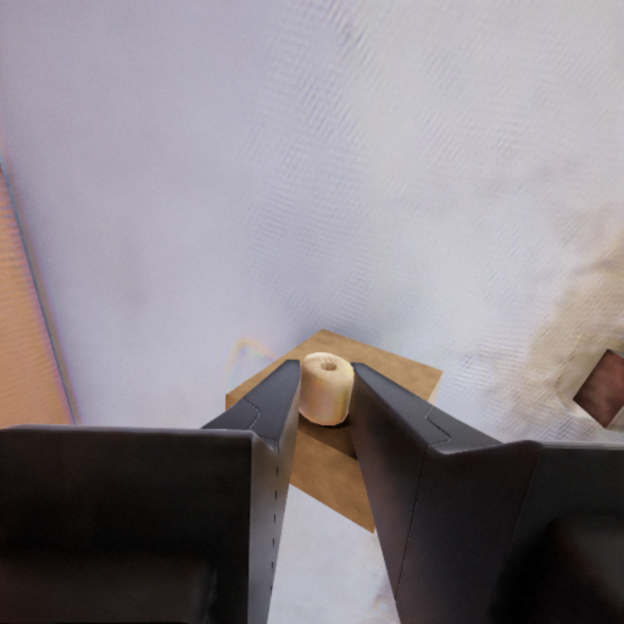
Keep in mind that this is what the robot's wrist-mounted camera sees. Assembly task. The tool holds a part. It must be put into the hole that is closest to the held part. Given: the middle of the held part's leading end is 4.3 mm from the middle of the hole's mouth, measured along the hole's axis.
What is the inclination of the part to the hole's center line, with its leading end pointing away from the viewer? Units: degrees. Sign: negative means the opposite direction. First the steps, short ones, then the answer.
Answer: Leading end at (321, 407)
10 mm back along its center line: (324, 387)
If it were straight, that would be at (324, 381)
The difference has a component of 5.4 px toward the viewer
At about 1.96 px/mm, that's 5.4 / 1.96 = 2.8 mm
Its rear end leans asin(2.8 / 10) = 16° that way, so its leading end points away from the viewer
Answer: 16

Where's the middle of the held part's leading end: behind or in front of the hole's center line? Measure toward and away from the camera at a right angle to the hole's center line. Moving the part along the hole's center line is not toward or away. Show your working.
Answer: Leading end at (321, 407), hole at (326, 413)
Gap along the axis ≈ 4.3 mm
Pushed straight in, it lands at (319, 418)
Its miss has a component of 6.1 px toward the viewer
Scale that way ≈ 2.07 px/mm
Offset = 6.1 / 2.07 = 2.9 mm
Answer: In front

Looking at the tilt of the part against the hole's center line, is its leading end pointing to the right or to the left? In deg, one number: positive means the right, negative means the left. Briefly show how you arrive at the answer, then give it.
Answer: Leading end at (321, 407)
10 mm back along its center line: (324, 387)
If it were straight, that would be at (324, 381)
The difference has a component of 1.1 px to the right
At about 3.38 px/mm, that's 1.1 / 3.38 = 0.3 mm
Its rear end leans asin(0.3 / 10) = 2° that way, so its leading end points to the left
Answer: -2

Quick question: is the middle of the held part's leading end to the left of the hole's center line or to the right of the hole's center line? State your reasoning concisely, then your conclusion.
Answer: Leading end at (321, 407), hole at (326, 413)
Gap along the axis ≈ 4.3 mm
Pushed straight in, it lands at (319, 418)
Its miss has a component of 5.8 px to the left
Scale that way ≈ 3.14 px/mm
Offset = 5.8 / 3.14 = 1.8 mm
Answer: Left
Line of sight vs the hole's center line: 51°
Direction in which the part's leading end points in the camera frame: [-0.08, 0.76, 0.64]
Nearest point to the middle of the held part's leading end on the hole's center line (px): (327, 402)
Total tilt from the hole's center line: 16°
